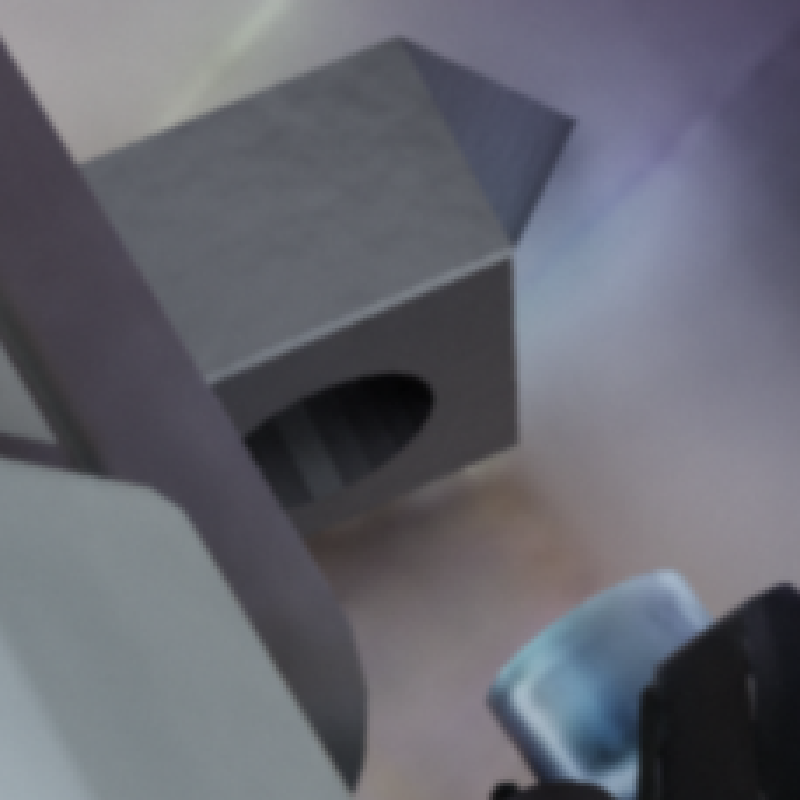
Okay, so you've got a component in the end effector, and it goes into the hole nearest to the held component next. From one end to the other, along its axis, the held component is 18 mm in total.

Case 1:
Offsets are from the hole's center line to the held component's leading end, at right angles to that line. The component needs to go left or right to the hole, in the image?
Left

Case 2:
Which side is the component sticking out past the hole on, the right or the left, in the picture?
right
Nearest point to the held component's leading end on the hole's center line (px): [463, 724]
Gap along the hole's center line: 25.7 mm
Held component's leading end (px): [584, 641]
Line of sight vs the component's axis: 73°
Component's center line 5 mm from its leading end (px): [621, 695]
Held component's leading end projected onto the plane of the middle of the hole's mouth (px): [436, 360]

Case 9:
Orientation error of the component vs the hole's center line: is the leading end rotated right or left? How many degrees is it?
Left, 7°
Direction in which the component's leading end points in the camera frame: [-0.56, -0.78, 0.28]

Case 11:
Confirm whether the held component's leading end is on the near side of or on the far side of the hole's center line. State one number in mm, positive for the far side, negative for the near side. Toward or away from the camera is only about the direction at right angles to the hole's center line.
-4.8

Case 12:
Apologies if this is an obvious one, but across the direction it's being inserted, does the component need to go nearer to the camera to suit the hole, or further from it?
further
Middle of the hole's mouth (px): [323, 445]
